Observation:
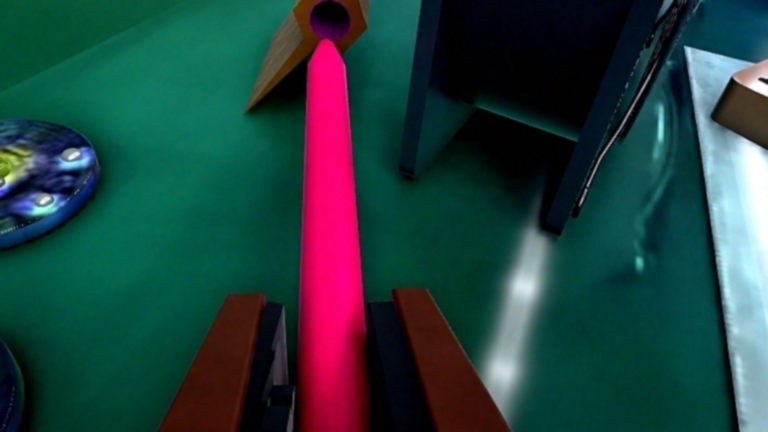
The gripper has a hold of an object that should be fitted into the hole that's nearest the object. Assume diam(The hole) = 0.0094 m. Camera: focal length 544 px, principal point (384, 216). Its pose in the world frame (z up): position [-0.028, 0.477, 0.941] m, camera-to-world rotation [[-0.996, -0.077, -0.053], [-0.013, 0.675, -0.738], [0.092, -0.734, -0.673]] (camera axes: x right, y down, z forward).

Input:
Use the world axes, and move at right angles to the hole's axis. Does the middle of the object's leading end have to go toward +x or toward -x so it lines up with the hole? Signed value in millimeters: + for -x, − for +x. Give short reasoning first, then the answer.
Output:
Move to the right ≈ -0.3 mm, along [-0.99, 0.00, -0.17]
Move away from the viewer ≈ -5.8 mm, along [0.17, 0.00, -0.99]
x: -0.3 × -0.99 + -5.8 × 0.17 = -0.7 mm
So: 0.7
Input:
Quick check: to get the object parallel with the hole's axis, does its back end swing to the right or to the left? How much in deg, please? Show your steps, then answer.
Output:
Leading end at (326, 47)
50 mm back along its center line: (328, 173)
If it were straight, that would be at (299, 179)
The difference has a component of 27.7 px to the right
At about 5.99 px/mm, that's 27.7 / 5.99 = 4.6 mm
Its back end leans asin(4.6 / 50) = 5° that way, so its leading end points to the left
So: 5° left
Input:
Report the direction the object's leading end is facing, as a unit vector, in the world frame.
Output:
[0.10, -0.99, -0.03]
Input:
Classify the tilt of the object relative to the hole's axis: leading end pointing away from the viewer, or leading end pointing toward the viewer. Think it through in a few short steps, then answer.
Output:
Leading end at (326, 47)
50 mm back along its center line: (328, 173)
If it were straight, that would be at (299, 179)
The difference has a component of 10.5 px toward the viewer
At about 4.62 px/mm, that's 10.5 / 4.62 = 2.3 mm
Its back end leans asin(2.3 / 50) = 3° that way, so its leading end points away from the viewer
So: away
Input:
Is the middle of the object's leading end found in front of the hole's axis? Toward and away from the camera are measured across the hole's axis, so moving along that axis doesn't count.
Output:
no
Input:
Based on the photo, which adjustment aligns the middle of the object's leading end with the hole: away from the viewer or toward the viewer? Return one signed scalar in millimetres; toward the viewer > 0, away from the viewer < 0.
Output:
5.8
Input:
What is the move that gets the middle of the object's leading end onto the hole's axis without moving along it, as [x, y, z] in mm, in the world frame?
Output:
[-0.7, 0.0, 5.8]
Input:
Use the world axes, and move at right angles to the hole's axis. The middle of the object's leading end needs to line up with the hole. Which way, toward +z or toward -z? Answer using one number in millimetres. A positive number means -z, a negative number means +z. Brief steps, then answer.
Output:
Move to the right ≈ -0.3 mm, along [-0.99, 0.00, -0.17]
Move away from the viewer ≈ -5.8 mm, along [0.17, 0.00, -0.99]
z: -0.3 × -0.17 + -5.8 × -0.99 = 5.8 mm
So: -5.8
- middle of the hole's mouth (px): (330, 20)
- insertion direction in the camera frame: [0.01, -0.67, 0.74]
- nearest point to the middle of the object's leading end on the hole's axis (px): (329, 23)
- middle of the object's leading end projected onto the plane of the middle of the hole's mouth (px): (326, 43)
